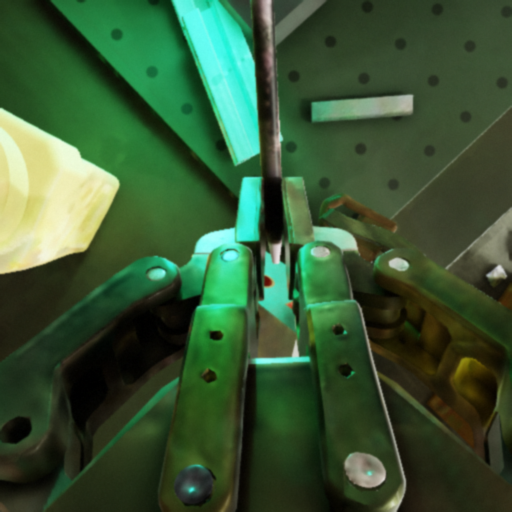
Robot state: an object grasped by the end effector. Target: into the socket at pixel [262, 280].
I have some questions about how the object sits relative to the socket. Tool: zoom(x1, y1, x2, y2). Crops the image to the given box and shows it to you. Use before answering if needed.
zoom(190, 150, 390, 350)
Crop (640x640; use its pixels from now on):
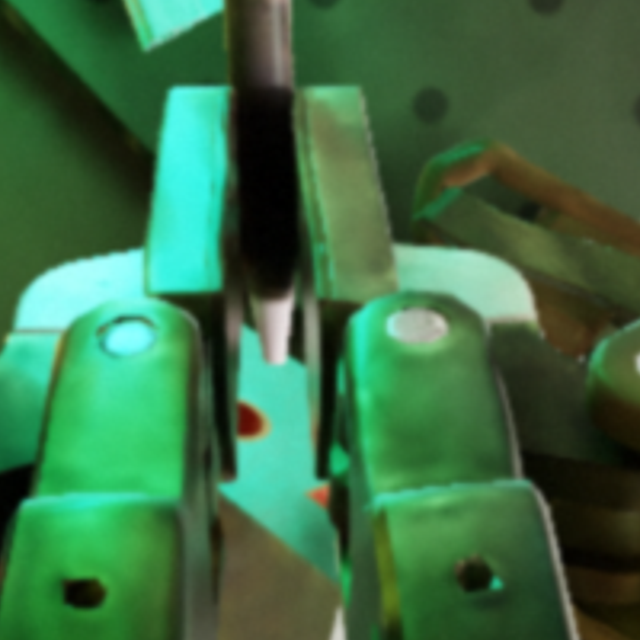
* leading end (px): (274, 362)
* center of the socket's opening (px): (231, 417)
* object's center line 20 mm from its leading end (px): (265, 193)
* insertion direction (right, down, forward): [-0.14, 0.86, 0.49]
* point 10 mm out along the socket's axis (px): (243, 346)
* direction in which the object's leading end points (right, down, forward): [0.06, 0.91, 0.40]
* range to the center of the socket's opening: 17.9 cm
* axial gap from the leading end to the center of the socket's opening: 12.8 mm
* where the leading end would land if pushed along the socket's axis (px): (257, 455)
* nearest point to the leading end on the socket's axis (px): (247, 326)
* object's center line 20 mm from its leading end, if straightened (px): (304, 202)
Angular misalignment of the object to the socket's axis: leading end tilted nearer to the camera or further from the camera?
nearer
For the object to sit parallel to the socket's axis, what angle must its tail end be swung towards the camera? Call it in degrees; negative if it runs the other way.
5
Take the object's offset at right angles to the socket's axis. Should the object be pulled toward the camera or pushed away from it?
pushed
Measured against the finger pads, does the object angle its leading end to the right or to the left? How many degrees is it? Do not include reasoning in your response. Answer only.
0 deg
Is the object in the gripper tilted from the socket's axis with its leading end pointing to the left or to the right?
right
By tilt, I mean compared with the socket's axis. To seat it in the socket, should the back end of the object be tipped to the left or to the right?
right
